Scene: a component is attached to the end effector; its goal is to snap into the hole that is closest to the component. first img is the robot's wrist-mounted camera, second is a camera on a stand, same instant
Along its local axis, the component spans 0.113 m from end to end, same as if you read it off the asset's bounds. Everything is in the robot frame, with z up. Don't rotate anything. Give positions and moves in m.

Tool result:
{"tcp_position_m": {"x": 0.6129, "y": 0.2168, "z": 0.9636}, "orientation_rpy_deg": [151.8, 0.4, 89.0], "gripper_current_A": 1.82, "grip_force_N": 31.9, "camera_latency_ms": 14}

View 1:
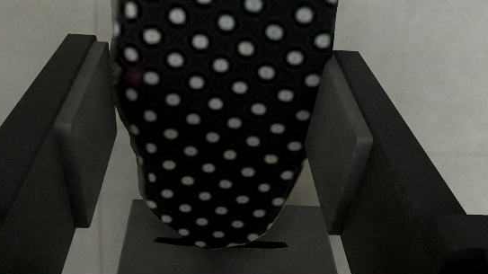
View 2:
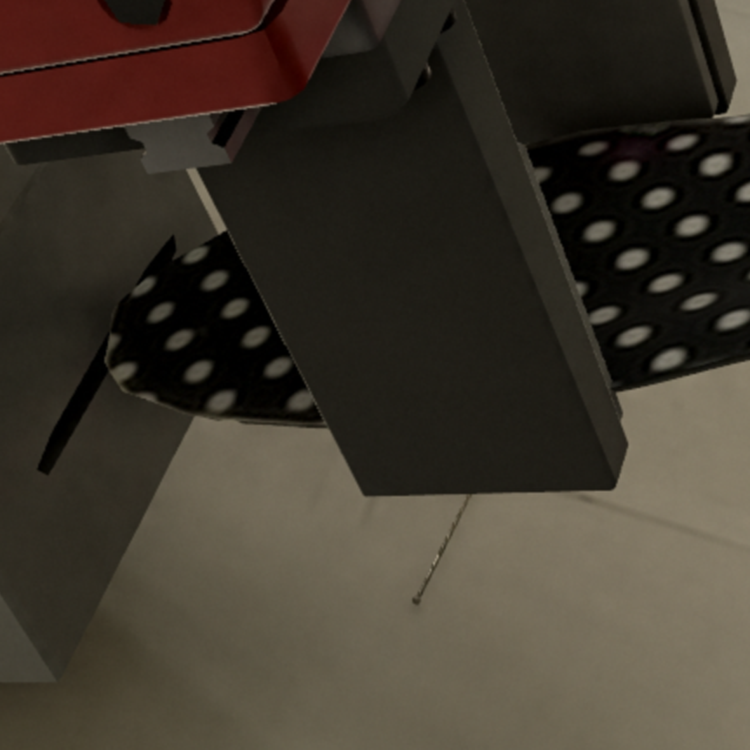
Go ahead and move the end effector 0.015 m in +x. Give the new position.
{"x": 0.6279, "y": 0.2168, "z": 0.9636}
